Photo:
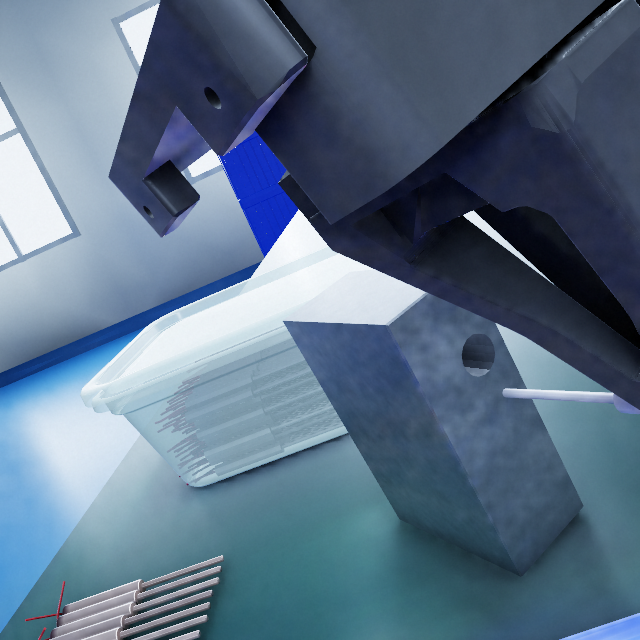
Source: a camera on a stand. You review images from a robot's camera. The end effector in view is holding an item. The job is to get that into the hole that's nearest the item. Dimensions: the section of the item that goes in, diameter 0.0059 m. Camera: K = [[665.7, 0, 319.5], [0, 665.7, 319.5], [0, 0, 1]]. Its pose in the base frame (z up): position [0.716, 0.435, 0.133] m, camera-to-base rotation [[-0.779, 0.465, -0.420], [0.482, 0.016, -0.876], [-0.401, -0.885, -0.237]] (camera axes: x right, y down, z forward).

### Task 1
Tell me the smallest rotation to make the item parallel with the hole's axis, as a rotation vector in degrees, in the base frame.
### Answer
[-5, 0, 1]
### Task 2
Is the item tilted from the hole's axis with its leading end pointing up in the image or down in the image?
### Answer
down
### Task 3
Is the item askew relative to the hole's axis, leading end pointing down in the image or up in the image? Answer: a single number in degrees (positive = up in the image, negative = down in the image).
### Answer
-3.9
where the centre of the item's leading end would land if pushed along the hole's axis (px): (482, 389)
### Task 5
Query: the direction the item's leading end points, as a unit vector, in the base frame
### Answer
[-0.01, -1.00, -0.09]
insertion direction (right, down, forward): [-0.48, -0.02, 0.88]
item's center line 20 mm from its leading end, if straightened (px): (566, 402)
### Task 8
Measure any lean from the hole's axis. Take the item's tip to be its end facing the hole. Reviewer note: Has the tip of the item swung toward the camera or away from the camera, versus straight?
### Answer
The tip has swung 3.8° away from the camera.
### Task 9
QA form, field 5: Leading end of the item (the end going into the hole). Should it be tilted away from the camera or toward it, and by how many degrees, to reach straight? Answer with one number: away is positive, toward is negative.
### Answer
-3.8°
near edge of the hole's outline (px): (461, 352)
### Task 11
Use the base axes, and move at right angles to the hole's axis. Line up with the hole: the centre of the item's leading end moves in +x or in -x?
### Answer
-x
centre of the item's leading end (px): (504, 392)
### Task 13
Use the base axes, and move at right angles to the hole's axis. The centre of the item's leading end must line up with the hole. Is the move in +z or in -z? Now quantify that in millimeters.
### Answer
9.0 mm +z
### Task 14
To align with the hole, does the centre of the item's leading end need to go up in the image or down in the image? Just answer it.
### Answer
up
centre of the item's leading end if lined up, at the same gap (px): (501, 356)
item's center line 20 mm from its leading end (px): (563, 396)
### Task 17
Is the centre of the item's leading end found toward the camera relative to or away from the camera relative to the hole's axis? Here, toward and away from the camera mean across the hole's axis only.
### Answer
away
